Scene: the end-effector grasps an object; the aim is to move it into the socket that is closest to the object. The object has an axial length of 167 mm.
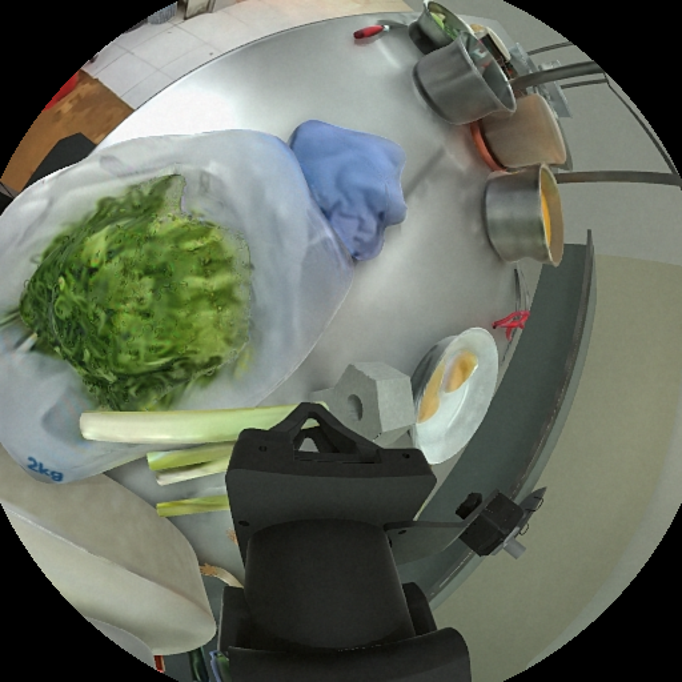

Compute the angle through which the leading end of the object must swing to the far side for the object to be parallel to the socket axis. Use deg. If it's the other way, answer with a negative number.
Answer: 2
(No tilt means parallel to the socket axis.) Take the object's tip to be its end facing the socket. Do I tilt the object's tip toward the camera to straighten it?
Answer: No.
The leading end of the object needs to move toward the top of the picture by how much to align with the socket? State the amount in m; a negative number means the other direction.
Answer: 0.0004
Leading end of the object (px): (326, 412)
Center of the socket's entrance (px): (354, 408)
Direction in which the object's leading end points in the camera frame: [0.87, 0.00, 0.49]
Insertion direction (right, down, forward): [0.86, 0.01, 0.51]
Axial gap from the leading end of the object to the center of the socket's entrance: 0.0256 m
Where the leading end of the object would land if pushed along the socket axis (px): (356, 408)
